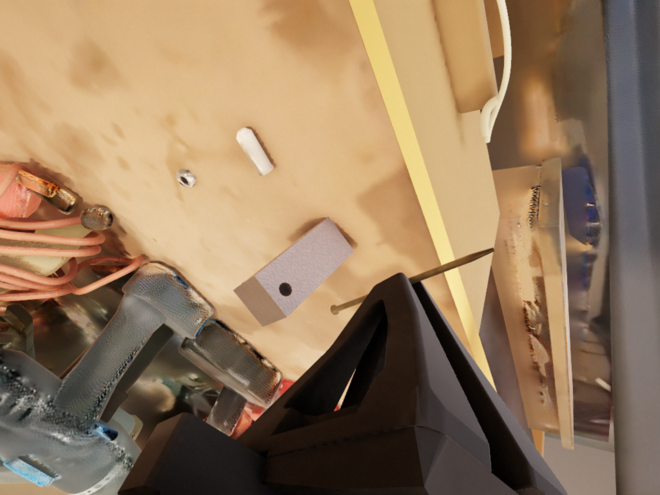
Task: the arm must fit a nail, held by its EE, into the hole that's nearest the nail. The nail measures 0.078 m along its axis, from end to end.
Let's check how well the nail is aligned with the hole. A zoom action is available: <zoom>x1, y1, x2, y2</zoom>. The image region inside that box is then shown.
<zoom>250, 250, 400, 400</zoom>
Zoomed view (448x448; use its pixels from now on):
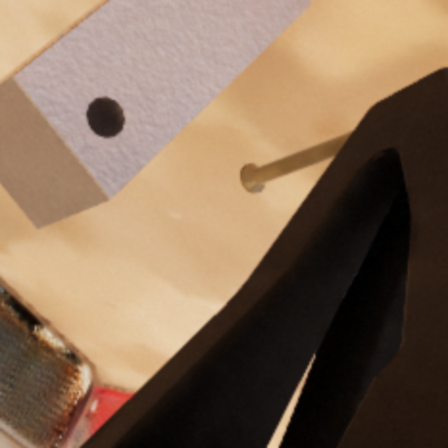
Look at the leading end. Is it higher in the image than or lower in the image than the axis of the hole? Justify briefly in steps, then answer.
Leading end at (249, 179), hole at (105, 117)
Gap along the axis ≈ 22.0 mm
Pushed straight in, it lands at (178, 205)
Its miss has a component of 109.8 px down in the image
Scale that way ≈ 5.92 px/mm
Offset = 109.8 / 5.92 = 18.5 mm
Final answer: lower
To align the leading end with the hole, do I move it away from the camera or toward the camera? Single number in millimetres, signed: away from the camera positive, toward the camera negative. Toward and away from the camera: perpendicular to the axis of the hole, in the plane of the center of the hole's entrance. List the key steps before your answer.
Leading end at (249, 179), hole at (105, 117)
Gap along the axis ≈ 22.0 mm
Pushed straight in, it lands at (178, 205)
Its miss has a component of 32.1 px away from the camera
Scale that way ≈ 5.11 px/mm
Offset = 32.1 / 5.11 = 6.3 mm
Final answer: -6.3
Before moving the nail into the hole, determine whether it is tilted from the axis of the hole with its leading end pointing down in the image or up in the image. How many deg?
0°
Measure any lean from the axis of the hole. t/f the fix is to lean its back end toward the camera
true
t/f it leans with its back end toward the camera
false
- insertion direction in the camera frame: [-0.54, 0.33, 0.77]
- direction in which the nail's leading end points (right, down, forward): [-0.64, 0.36, 0.68]
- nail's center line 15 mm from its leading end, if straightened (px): (306, 159)
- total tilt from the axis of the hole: 8°
